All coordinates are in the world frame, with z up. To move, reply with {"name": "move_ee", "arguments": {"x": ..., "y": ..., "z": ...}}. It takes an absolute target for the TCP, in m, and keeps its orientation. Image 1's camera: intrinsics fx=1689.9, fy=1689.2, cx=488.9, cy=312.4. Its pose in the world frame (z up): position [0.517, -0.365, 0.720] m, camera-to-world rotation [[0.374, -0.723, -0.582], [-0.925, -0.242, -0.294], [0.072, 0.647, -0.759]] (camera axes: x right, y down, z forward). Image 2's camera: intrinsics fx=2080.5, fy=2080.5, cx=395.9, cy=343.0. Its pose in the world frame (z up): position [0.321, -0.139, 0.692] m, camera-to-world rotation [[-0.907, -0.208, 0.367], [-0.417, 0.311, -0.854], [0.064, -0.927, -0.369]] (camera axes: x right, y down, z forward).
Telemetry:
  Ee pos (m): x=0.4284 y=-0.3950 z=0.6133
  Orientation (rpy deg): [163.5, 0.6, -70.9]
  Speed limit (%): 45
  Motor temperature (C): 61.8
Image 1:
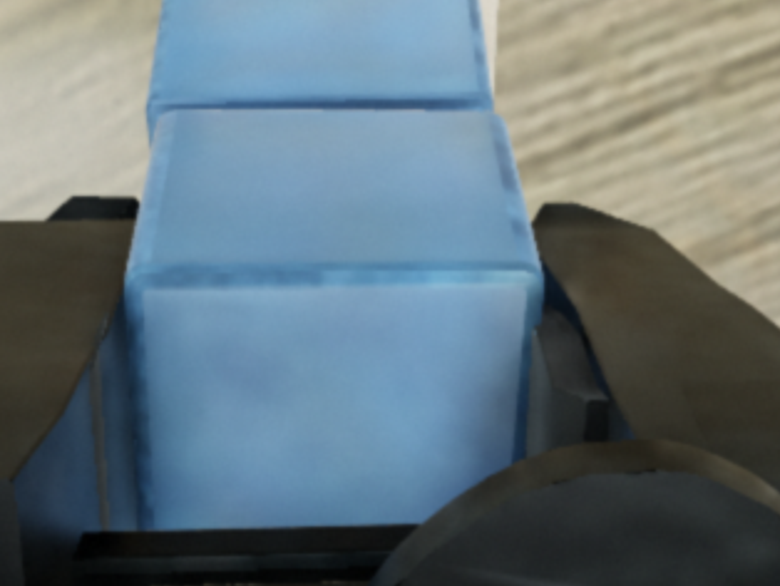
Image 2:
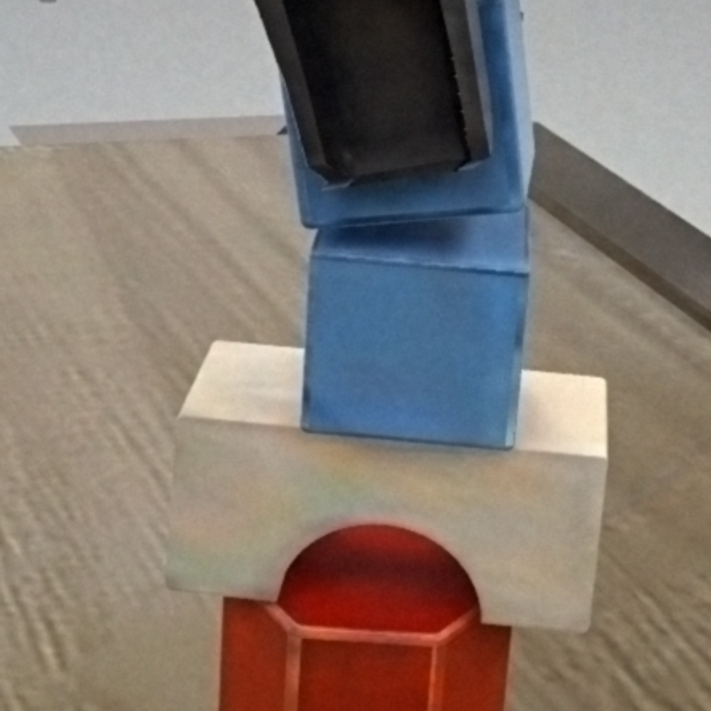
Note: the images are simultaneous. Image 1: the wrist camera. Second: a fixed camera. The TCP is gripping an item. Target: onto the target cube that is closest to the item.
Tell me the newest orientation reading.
[163.5, 0.6, -70.9]
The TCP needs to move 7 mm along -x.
{"name": "move_ee", "arguments": {"x": 0.4214, "y": -0.3950, "z": 0.6133}}
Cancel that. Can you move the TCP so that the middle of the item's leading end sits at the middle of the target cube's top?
{"name": "move_ee", "arguments": {"x": 0.4274, "y": -0.3948, "z": 0.6085}}
